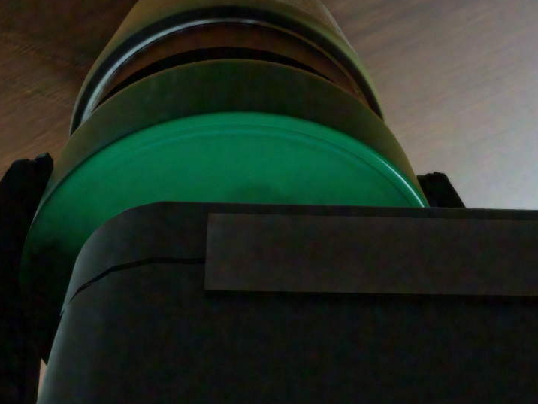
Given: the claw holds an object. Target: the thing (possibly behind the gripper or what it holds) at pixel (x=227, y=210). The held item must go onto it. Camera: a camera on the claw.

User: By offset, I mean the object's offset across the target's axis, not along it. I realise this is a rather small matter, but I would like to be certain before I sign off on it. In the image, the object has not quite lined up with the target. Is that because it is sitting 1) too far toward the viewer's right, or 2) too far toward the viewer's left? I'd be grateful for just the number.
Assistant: 1
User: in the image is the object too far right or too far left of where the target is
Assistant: too far right
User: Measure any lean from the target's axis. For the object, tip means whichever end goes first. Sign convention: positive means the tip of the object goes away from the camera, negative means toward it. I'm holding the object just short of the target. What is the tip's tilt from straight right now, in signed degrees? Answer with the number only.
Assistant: -6
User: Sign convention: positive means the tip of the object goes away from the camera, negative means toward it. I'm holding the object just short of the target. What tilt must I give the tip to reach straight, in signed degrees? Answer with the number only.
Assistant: 6
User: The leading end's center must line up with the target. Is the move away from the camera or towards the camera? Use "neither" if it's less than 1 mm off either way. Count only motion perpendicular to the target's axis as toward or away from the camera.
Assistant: Towards
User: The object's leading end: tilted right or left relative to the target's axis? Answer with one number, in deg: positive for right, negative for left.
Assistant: -1
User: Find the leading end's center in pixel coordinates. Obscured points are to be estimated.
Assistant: (232, 236)
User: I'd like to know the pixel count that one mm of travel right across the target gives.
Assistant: 5.5
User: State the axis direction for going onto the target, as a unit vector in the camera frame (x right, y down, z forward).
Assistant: [0.00, -0.47, 0.88]
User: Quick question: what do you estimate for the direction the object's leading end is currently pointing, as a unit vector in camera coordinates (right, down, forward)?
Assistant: [-0.02, -0.56, 0.83]
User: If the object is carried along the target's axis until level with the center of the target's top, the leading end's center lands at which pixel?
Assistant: (232, 227)
